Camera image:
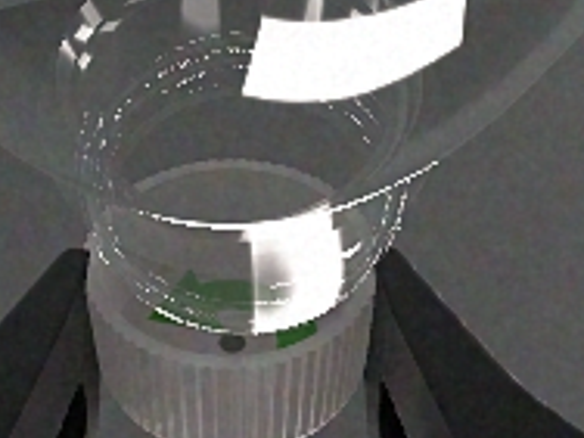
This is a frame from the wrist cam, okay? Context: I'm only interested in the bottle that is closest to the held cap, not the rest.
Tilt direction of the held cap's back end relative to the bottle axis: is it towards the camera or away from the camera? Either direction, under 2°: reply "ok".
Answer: towards

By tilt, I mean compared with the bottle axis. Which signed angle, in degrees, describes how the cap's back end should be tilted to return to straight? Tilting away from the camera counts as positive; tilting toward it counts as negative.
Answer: +17°

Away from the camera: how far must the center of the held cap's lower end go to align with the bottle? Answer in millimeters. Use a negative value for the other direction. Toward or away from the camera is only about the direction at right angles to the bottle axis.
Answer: -1.6

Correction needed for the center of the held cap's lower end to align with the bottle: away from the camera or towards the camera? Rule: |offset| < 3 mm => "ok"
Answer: ok

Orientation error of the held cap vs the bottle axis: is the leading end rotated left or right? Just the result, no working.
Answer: right

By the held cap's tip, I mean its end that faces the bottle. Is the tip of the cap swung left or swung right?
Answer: It's swung right.

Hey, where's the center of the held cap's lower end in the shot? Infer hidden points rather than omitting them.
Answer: (230, 253)

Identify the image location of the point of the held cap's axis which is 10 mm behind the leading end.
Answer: (231, 314)

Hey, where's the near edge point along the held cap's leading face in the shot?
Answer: (236, 370)

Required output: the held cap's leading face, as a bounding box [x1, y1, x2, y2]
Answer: [81, 158, 379, 370]

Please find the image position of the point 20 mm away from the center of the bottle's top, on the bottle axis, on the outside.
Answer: (246, 290)

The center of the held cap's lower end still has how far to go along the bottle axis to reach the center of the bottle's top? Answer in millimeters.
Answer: 13.9 mm

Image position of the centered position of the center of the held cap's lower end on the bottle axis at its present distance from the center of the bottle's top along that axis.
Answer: (245, 266)

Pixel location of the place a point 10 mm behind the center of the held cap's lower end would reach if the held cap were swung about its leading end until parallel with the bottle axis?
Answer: (232, 293)

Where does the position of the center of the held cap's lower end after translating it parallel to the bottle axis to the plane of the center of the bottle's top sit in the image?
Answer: (226, 187)
